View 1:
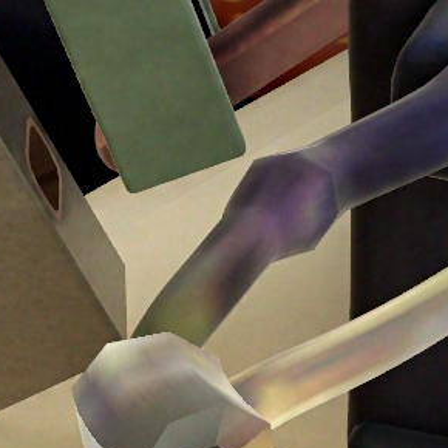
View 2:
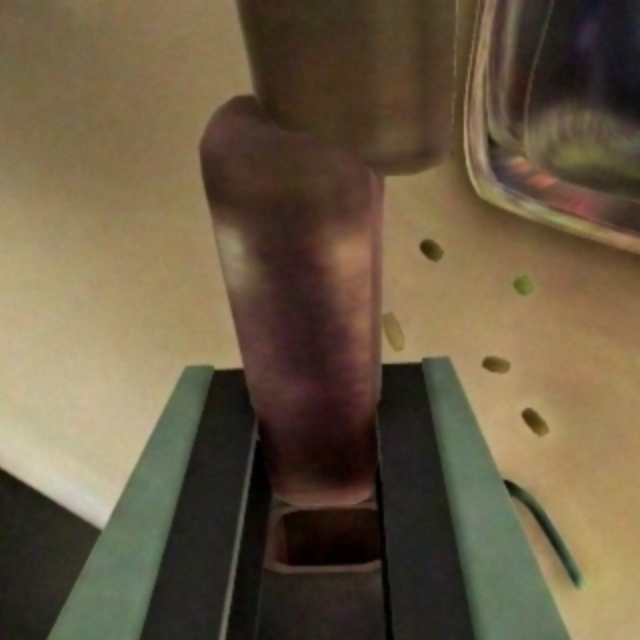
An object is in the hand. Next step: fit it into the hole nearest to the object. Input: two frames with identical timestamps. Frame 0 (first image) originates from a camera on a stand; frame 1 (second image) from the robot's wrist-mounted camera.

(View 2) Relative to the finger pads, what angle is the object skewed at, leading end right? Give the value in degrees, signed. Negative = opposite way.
1

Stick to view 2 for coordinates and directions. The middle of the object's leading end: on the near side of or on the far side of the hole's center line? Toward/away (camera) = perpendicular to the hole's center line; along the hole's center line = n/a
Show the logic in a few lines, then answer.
View 2: leading end at (329, 488), hole at (330, 536)
View 1: leading end at (102, 151), hole at (44, 167)
Let g be the gap along the axis, d the offset away from view 2's camera, and s the offset to the right in view 2
s ≈ 0.1 mm
In view 2 it looks 7.9 mm out along the axis: 0.55 g + 0.84 d = 7.9
In view 1 it looks 11.1 mm out along the axis: 0.98 g + 0.09 d - 0.2 s = 11.1
Solving: g = 11.2 mm, d = 2.1 mm
Answer: Far side

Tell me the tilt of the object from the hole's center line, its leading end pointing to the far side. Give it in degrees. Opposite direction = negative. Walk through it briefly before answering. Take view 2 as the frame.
Leading end at (329, 488)
50 mm back along its center line: (305, 277)
If it were straight, that would be at (318, 242)
The difference has a component of 30.7 px to the near side
At about 4.48 px/mm, that's 30.7 / 4.48 = 6.9 mm
Its rear end leans asin(6.9 / 50) = 8° that way, so its leading end points to the far side
Answer: 8
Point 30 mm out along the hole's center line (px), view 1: (187, 98)
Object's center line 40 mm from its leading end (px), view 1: (279, 31)
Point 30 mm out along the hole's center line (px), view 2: (325, 423)
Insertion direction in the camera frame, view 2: [0.00, 0.78, 0.62]
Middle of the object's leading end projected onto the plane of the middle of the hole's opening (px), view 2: (330, 526)
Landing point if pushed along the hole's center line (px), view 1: (49, 176)

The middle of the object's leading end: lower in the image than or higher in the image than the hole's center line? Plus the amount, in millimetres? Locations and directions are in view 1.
Lower, 1.9 mm

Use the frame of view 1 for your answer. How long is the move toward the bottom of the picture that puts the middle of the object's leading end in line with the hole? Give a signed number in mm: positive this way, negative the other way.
-1.9

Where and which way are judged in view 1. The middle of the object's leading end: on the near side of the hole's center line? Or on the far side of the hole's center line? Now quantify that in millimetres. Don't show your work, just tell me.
Far side, 0.8 mm

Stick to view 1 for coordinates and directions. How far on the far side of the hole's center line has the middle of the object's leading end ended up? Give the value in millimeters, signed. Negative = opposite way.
0.8
